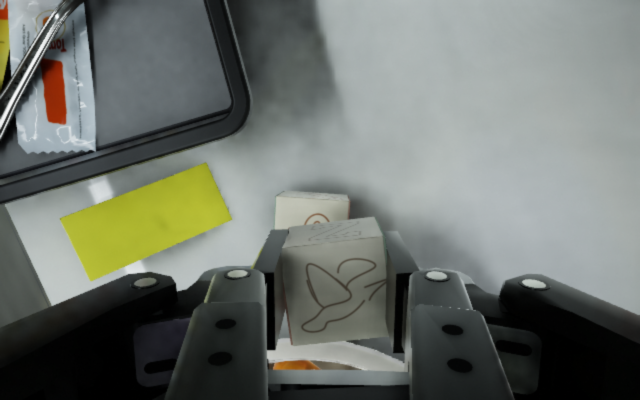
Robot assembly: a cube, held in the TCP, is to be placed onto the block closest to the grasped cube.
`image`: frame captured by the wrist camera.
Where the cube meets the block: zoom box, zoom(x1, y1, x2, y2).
zoom(220, 120, 480, 380)
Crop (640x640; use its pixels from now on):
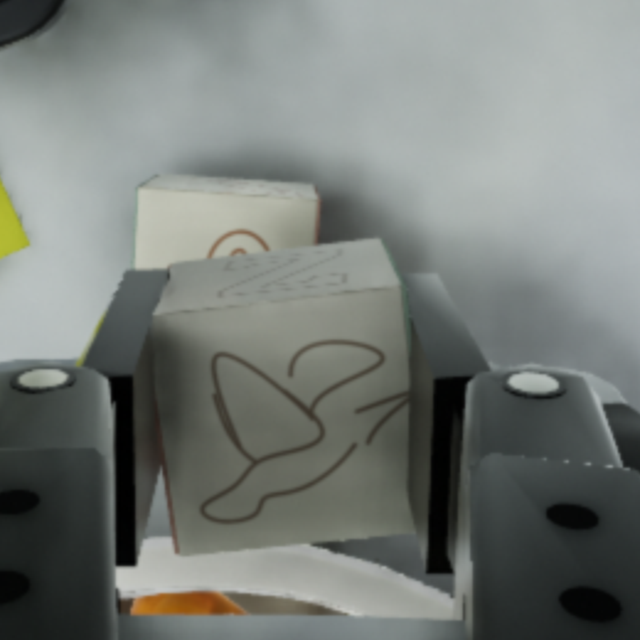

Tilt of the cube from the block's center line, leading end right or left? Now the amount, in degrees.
0°

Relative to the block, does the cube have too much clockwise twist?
No.

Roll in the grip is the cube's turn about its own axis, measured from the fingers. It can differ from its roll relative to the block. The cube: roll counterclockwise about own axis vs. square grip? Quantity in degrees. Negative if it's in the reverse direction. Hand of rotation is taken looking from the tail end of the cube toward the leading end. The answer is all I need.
8

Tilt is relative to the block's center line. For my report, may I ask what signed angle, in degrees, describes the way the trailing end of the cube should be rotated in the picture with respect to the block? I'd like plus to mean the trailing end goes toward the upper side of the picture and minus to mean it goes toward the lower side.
+3°

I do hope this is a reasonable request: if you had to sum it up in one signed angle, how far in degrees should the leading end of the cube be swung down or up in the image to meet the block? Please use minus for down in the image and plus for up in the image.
-3°

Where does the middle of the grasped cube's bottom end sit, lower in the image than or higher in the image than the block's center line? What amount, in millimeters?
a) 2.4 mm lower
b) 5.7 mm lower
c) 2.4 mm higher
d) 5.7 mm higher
b

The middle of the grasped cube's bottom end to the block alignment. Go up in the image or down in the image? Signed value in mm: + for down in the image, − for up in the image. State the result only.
-5.7
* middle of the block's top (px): [222, 282]
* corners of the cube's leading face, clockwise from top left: [169, 262], [383, 236], [406, 437], [197, 460]
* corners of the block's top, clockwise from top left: [134, 185], [322, 198], [309, 377], [124, 363]
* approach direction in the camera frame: [0.04, -0.10, 0.99]
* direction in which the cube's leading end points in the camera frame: [0.04, -0.14, 0.99]
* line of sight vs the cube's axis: 17°
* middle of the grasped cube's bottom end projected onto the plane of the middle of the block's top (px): [288, 316]
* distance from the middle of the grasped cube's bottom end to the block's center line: 12.3 mm
